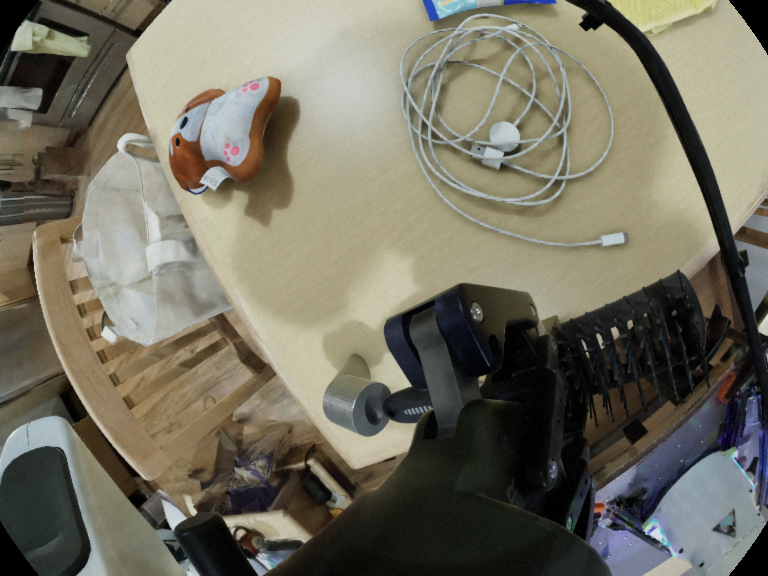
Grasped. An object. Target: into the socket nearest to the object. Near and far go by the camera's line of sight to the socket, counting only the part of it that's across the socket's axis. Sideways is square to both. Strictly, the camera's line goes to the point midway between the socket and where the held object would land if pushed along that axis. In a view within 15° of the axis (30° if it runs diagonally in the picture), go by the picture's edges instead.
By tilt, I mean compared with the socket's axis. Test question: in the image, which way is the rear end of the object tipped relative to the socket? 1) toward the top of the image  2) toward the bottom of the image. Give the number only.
1
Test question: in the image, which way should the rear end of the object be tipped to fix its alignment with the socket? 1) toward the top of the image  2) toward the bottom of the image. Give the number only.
2
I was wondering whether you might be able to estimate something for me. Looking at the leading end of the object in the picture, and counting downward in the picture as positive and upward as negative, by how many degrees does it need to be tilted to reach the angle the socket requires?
-19.4°
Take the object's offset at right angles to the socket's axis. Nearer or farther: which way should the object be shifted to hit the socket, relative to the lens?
Nearer
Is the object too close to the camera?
No.
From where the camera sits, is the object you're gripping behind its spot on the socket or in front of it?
Behind
